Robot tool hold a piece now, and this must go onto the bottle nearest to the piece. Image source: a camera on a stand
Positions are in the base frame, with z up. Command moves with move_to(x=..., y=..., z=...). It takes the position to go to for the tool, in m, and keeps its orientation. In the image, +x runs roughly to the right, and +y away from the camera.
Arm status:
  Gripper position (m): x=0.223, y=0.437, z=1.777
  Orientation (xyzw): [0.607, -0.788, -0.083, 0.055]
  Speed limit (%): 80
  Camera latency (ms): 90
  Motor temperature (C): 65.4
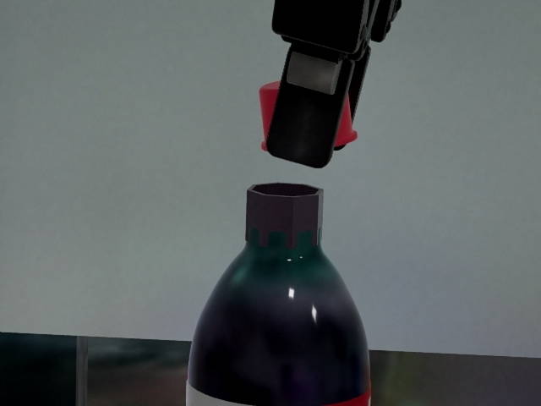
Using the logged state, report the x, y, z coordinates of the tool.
x=0.223, y=0.437, z=1.777
